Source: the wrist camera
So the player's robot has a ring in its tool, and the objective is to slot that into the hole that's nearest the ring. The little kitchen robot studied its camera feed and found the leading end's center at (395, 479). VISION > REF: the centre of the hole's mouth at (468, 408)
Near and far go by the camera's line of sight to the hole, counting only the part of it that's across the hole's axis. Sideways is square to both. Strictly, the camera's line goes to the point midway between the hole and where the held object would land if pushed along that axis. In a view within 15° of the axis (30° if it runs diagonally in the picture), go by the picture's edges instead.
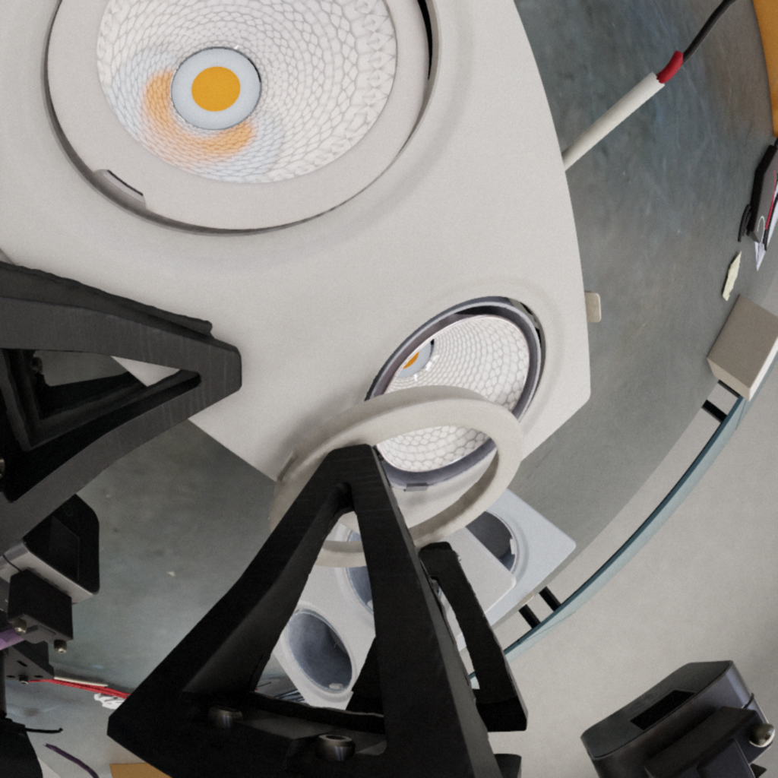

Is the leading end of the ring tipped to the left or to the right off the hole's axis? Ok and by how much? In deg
right, 9 deg
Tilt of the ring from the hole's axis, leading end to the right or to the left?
right
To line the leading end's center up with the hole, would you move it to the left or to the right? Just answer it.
right
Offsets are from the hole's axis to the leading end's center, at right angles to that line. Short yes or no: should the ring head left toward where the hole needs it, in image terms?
No
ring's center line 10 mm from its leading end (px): (406, 503)
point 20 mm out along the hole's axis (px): (501, 441)
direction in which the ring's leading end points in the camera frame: [-0.33, -0.63, 0.70]
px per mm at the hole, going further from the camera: 1.6
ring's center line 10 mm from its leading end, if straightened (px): (410, 501)
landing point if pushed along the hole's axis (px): (378, 454)
